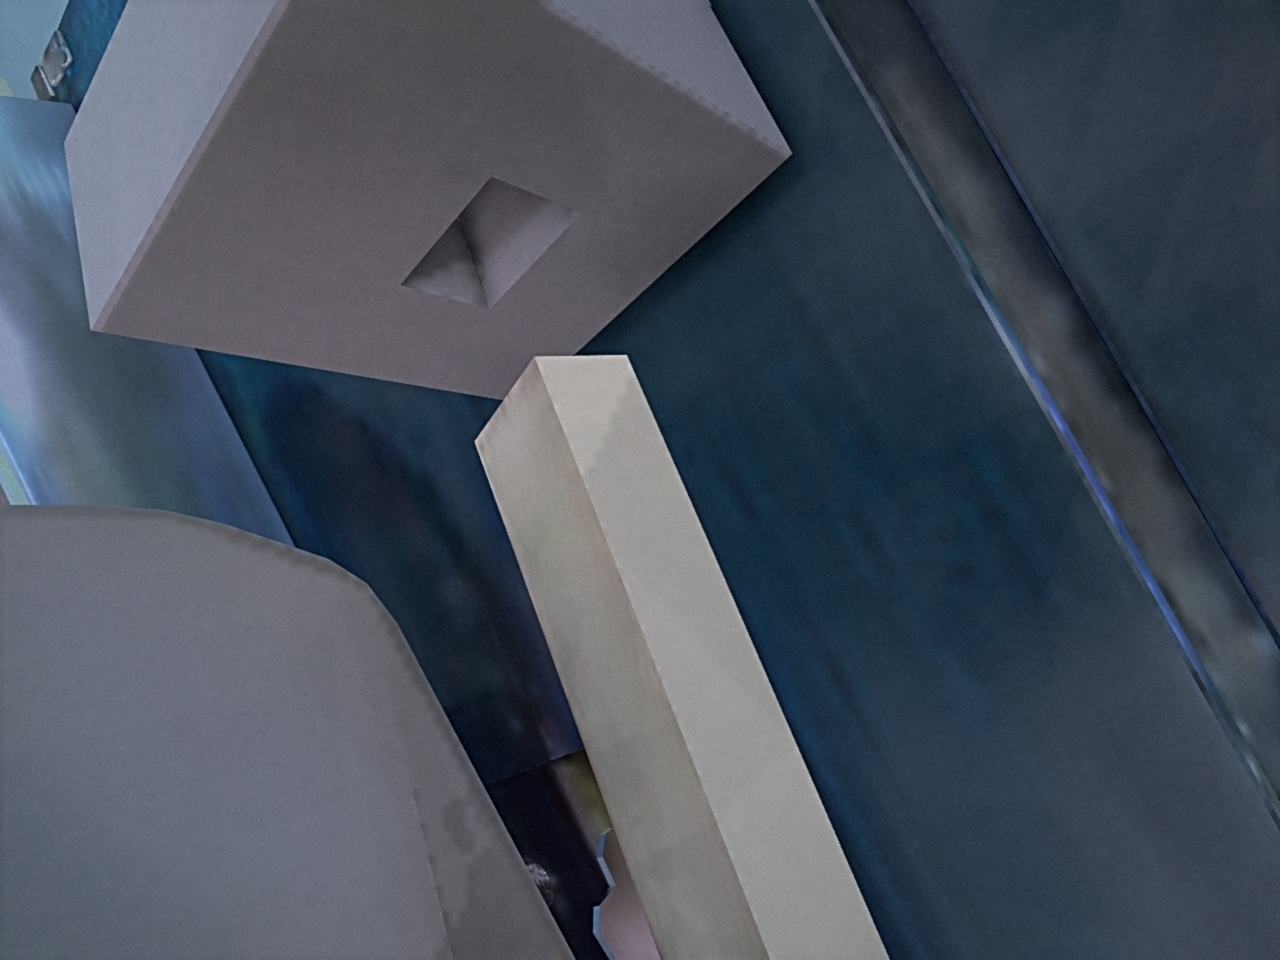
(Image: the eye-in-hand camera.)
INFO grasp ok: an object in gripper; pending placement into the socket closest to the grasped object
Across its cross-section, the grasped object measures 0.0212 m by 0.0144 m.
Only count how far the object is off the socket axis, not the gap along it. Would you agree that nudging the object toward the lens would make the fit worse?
Yes

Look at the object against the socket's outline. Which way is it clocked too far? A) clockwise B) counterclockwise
B

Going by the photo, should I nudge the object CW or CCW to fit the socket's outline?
Nudge it 15° CW.
